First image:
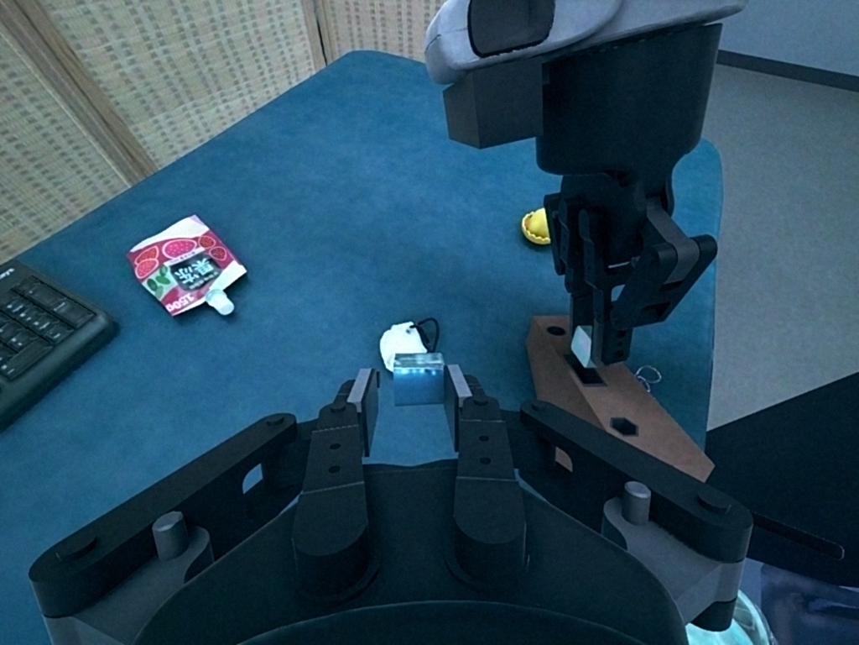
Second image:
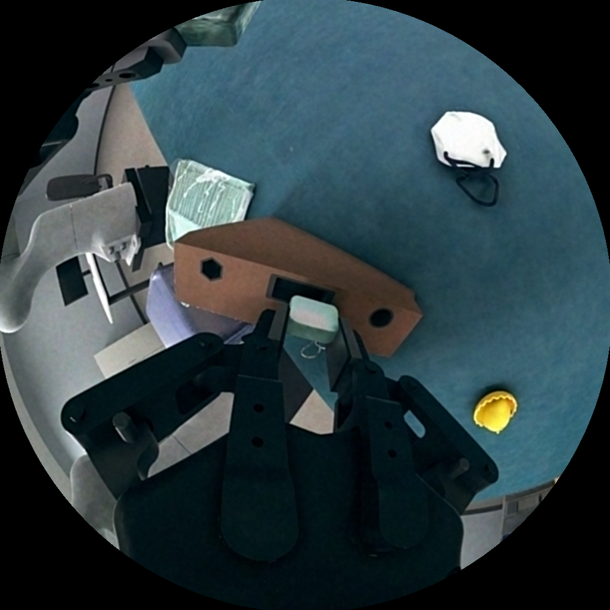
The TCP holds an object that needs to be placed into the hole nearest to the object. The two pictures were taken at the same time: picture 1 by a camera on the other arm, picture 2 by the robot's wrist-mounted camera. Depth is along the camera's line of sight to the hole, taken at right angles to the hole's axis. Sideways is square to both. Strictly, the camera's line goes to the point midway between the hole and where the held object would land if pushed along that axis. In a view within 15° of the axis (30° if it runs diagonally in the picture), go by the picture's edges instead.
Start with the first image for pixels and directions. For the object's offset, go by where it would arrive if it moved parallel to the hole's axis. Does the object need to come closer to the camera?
Yes.
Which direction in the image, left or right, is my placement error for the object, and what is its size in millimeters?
Left, 2 mm
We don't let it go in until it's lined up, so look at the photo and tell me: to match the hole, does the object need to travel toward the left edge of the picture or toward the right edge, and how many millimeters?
Toward the right edge, 2 mm
